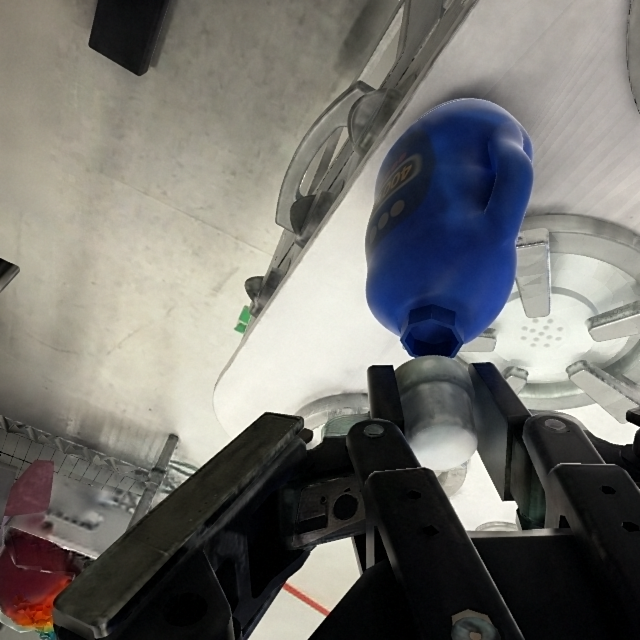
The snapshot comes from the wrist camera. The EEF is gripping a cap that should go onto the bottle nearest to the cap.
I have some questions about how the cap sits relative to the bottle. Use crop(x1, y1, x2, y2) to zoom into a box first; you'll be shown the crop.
crop(330, 260, 540, 470)
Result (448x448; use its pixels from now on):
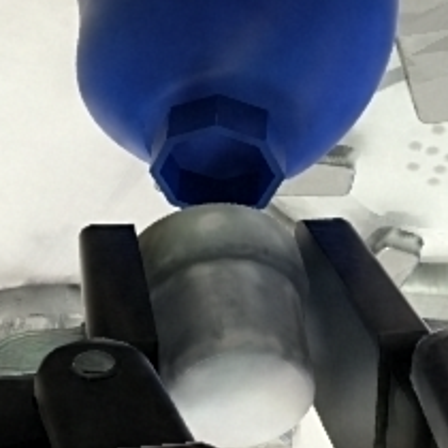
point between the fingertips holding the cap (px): (212, 287)
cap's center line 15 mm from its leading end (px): (227, 349)
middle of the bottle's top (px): (216, 175)
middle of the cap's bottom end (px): (209, 268)
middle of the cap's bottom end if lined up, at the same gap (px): (208, 268)
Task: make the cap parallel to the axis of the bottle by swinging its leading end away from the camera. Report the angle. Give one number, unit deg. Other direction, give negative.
-8
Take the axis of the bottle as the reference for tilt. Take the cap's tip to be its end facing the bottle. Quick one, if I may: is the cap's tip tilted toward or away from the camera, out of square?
Away
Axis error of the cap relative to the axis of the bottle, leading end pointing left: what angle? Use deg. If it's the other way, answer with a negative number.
+12
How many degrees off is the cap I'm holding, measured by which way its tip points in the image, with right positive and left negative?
-12°
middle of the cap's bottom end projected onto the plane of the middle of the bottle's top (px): (216, 175)
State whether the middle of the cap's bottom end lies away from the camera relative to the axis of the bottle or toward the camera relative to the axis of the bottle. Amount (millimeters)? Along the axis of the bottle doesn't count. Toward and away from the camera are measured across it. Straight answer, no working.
0 mm
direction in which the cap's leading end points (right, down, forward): [-0.01, -0.59, 0.81]
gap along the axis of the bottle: 18 mm
